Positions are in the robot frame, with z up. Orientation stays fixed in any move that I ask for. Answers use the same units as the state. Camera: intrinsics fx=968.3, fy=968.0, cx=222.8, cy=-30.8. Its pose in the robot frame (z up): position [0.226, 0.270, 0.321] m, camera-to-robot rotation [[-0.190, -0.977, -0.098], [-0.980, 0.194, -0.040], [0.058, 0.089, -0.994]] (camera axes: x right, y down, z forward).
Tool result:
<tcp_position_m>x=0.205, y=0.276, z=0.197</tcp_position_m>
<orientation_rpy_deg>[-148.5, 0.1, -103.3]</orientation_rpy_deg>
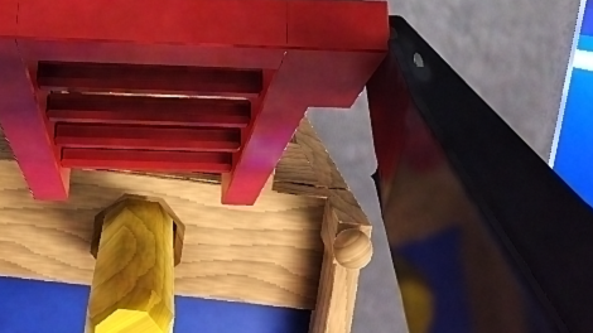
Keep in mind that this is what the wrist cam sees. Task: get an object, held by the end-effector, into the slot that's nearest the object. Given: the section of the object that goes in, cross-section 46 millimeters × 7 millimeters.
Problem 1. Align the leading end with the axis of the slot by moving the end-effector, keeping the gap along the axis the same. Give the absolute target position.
x=0.205, y=0.276, z=0.197
